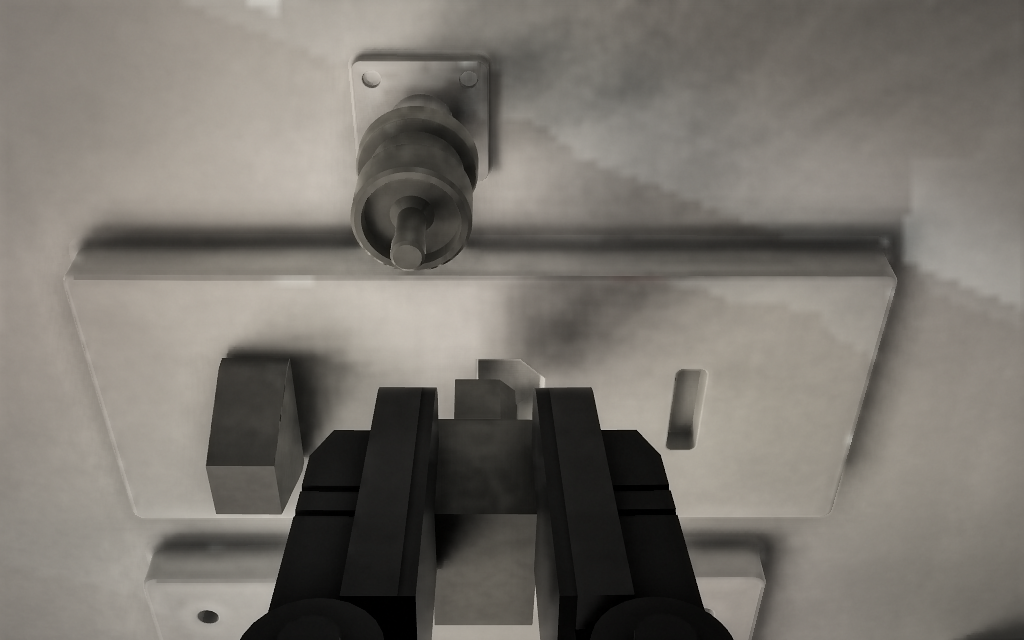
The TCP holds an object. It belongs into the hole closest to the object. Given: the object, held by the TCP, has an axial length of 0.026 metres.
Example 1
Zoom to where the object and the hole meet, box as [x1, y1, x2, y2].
[210, 190, 660, 640]
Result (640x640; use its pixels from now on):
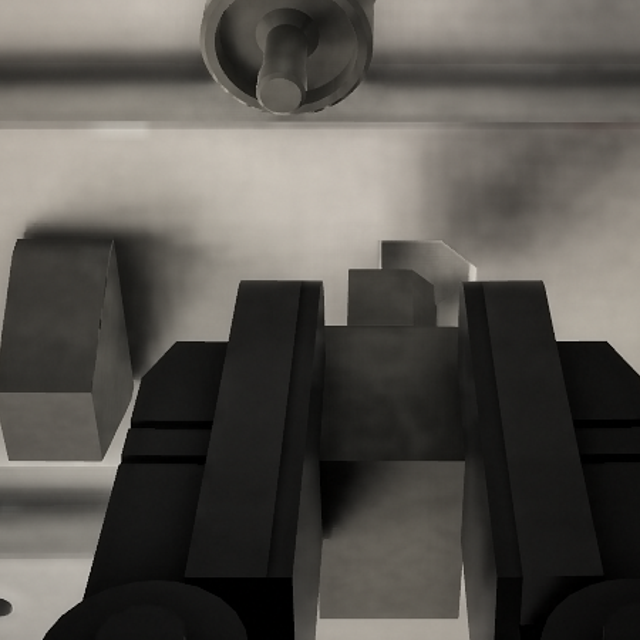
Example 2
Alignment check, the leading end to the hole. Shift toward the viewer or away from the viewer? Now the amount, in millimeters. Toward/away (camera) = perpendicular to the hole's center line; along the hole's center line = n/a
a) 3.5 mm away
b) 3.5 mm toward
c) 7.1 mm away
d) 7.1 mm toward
c
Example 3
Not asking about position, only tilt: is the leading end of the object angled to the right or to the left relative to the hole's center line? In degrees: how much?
0°
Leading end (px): (390,332)
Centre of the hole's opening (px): (426,308)
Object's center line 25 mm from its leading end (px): (390,536)
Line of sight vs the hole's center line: 42°
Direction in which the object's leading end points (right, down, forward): [-0.02, -0.62, 0.79]
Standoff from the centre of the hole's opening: 11.3 mm
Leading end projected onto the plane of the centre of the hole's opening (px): (391,258)
